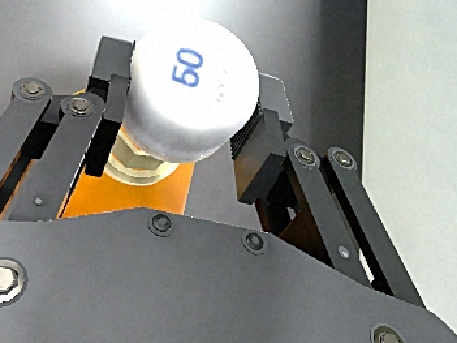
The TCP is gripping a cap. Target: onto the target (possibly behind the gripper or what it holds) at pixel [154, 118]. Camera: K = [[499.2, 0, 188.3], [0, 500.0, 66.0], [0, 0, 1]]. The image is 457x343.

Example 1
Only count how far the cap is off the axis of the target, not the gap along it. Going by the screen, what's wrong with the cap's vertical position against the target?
It's low
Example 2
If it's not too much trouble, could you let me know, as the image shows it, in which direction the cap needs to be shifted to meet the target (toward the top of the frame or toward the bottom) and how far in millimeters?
Toward the top of the frame, 5.5 mm
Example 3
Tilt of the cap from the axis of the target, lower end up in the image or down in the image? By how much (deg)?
1.4 deg down
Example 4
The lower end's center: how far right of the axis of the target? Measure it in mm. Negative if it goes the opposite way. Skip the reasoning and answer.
-0.5
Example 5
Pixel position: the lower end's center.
(175, 105)
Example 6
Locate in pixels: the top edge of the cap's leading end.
(176, 52)
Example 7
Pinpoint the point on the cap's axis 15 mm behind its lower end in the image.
(192, 81)
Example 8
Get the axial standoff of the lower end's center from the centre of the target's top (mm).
26.2
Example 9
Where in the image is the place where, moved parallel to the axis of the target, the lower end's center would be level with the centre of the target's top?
(152, 134)
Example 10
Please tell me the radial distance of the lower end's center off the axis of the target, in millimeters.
5.5
